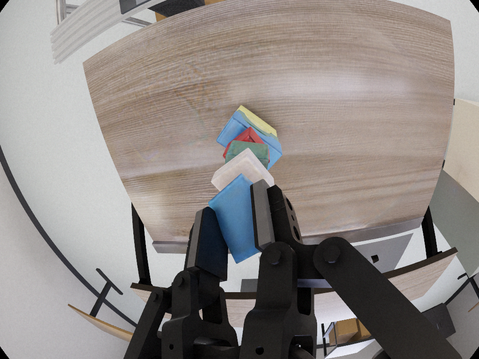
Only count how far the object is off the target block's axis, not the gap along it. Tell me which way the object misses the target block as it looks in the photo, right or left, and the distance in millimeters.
Right, 1.5 millimeters
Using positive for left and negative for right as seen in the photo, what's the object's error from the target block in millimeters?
-1.5 mm
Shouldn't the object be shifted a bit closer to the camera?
Yes
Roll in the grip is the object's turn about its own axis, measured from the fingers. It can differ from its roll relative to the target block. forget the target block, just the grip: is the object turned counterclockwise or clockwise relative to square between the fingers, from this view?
counterclockwise
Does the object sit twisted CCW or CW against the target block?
It sits twisted 6° CCW.
